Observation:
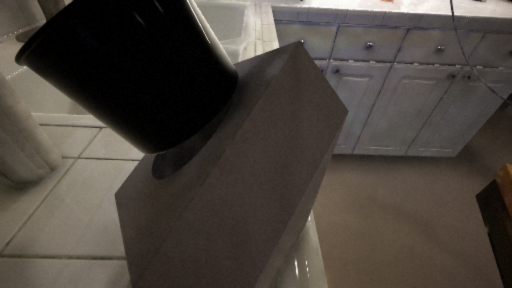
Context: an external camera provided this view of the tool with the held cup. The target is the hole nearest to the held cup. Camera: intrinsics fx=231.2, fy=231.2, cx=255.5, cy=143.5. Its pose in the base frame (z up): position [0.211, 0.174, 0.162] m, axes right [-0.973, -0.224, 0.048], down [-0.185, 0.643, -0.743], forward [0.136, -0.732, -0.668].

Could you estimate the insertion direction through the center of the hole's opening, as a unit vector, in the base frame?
[-0.66, -0.16, -0.73]
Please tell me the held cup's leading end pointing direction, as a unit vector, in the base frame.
[-0.53, -0.11, -0.84]
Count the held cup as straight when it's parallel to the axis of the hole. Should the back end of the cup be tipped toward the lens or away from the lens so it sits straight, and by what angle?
Away from the lens, 5°
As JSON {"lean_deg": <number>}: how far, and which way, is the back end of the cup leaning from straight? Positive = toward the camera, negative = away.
{"lean_deg": 5}
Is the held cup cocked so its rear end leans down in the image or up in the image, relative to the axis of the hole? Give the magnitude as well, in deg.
Up, 9°
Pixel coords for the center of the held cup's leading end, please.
(190,110)
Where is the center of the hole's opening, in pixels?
(191,125)
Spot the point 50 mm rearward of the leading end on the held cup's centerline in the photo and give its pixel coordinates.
(118,30)
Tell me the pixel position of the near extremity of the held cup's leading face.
(210,125)
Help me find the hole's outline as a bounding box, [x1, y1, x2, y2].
[151, 78, 236, 179]
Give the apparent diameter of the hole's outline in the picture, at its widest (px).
127 px
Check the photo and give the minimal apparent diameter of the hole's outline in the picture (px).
37 px
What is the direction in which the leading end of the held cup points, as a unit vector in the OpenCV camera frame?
[0.50, 0.65, 0.57]
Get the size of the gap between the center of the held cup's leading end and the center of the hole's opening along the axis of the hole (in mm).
6.7 mm
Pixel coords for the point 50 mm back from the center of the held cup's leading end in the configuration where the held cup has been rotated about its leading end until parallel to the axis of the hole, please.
(106,43)
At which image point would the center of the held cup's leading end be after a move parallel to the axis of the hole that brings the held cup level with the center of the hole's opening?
(199,117)
